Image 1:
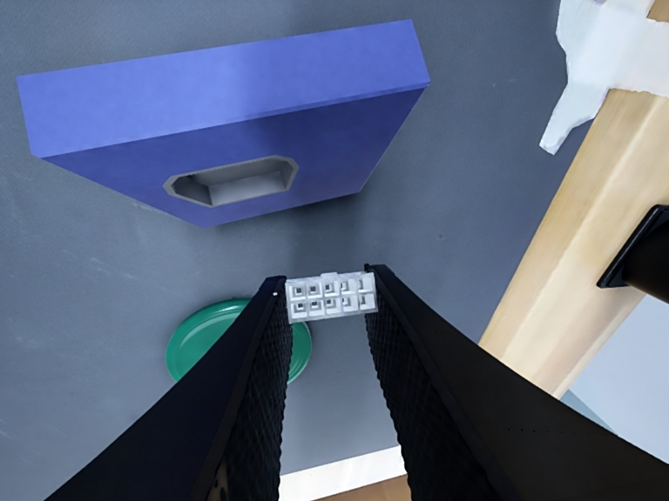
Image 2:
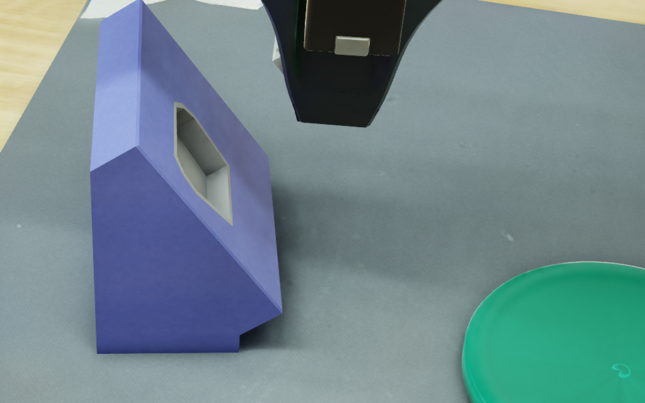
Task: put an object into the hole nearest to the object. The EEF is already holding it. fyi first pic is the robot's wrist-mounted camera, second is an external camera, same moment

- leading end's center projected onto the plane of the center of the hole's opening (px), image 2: x=199, y=121

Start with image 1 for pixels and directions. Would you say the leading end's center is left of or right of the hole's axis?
right

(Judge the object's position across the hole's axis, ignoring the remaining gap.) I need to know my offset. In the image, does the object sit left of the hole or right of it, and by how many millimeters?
Right of it, 18 mm
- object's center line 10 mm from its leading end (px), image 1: x=329, y=308
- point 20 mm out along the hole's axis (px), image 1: x=255, y=249
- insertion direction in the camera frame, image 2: [-0.85, 0.45, 0.26]
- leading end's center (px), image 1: x=326, y=274
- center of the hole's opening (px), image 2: x=203, y=162
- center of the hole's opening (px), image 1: x=239, y=185
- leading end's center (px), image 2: x=295, y=68

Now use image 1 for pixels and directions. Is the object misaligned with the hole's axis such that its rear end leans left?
yes

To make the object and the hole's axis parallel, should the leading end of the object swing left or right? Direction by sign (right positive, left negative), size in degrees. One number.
-9.1

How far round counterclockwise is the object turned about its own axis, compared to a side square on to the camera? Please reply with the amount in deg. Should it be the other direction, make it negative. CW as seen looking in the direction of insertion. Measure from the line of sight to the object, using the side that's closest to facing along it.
-4.4

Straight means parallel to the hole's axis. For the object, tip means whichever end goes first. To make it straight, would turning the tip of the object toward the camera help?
Yes

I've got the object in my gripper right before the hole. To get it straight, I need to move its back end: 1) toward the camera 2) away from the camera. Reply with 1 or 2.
2
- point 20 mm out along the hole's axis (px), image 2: x=264, y=128
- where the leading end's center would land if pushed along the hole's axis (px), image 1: x=298, y=170

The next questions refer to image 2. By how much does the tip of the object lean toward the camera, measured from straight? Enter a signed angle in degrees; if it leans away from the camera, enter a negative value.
-8.8°

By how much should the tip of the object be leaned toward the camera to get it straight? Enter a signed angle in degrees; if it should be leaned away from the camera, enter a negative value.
8.8°
